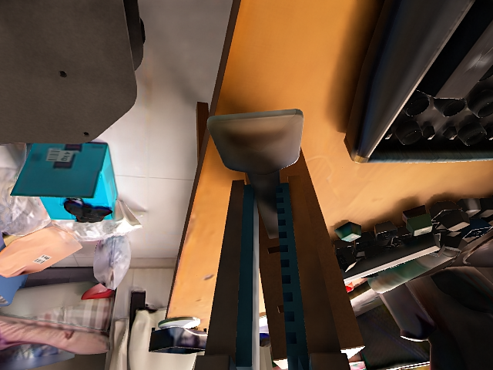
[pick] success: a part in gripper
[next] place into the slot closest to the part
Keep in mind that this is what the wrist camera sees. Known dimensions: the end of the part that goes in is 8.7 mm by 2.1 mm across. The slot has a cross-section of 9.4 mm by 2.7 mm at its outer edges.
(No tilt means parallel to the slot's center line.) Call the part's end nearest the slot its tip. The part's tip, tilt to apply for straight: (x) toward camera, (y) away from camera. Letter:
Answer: y
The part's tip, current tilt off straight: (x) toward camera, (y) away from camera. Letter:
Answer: x
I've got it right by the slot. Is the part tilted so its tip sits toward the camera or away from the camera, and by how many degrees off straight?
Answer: Tip toward the camera, 3°
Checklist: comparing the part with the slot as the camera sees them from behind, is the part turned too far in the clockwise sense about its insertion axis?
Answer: Yes
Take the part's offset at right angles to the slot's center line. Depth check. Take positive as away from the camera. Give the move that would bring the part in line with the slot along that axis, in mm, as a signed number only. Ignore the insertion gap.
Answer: +3
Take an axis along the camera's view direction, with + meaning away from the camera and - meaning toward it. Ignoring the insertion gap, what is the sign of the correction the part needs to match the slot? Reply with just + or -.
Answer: +
